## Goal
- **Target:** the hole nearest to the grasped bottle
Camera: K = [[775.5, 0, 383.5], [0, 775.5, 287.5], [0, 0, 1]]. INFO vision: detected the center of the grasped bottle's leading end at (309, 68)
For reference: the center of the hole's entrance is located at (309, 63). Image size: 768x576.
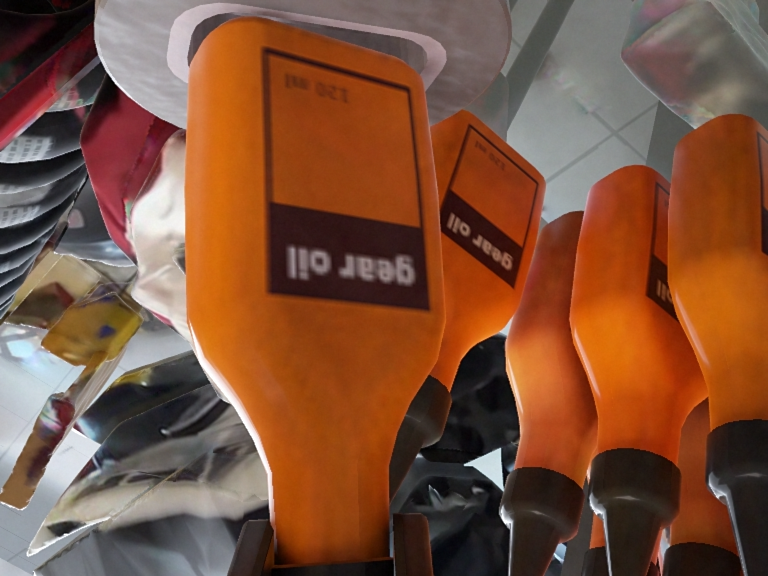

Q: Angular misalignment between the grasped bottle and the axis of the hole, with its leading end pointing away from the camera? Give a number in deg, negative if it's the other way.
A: 3
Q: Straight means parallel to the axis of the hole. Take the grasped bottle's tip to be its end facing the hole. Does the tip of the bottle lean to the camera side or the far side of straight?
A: It leans to the far side, by 3°.
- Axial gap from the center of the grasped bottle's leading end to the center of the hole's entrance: 2 mm
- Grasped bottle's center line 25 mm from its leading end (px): (313, 157)
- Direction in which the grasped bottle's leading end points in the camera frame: [-0.07, -0.94, 0.32]
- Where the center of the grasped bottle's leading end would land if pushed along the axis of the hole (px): (309, 61)
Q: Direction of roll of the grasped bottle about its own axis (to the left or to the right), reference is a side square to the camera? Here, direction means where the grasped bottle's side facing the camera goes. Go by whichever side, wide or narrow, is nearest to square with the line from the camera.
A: Right
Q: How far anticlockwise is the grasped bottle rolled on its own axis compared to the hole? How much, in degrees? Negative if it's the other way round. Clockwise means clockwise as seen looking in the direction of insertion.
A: -11
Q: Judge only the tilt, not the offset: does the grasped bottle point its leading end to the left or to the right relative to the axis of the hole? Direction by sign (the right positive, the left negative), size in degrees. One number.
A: 0
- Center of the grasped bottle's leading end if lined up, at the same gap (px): (309, 69)
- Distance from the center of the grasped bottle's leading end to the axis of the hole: 1 mm
